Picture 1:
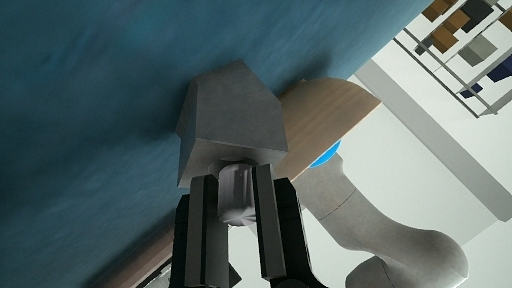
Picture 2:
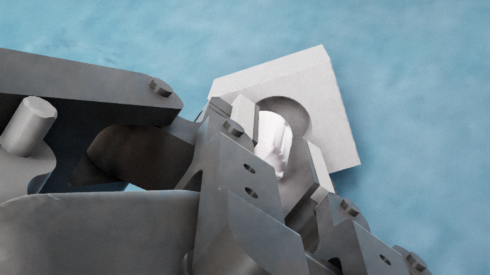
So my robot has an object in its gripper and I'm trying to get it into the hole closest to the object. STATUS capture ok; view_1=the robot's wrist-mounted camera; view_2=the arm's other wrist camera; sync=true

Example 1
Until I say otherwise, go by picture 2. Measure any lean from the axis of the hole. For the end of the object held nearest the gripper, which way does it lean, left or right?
left
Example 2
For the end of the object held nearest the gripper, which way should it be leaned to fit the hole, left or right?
right
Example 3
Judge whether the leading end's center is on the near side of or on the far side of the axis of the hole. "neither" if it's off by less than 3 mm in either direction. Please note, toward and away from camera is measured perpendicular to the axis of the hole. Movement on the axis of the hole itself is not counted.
neither
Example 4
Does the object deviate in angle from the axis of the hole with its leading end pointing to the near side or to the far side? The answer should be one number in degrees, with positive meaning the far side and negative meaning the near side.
-9
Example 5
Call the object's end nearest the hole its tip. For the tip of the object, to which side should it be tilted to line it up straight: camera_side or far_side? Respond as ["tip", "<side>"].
["tip", "far_side"]
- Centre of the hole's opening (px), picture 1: (234, 169)
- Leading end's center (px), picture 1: (240, 177)
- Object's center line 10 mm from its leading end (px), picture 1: (239, 198)
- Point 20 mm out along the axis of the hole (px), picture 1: (236, 216)
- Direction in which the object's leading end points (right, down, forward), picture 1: [-0.02, -0.73, 0.69]
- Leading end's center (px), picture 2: (264, 135)
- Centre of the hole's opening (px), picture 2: (277, 129)
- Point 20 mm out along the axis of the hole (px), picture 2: (278, 151)
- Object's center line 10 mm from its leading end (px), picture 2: (261, 151)
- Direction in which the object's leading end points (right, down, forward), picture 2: [0.13, -0.48, 0.87]
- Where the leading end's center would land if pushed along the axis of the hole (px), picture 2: (264, 130)
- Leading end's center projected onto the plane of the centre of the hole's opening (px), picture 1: (239, 165)
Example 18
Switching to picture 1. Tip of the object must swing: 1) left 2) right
1
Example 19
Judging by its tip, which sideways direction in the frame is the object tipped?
Right
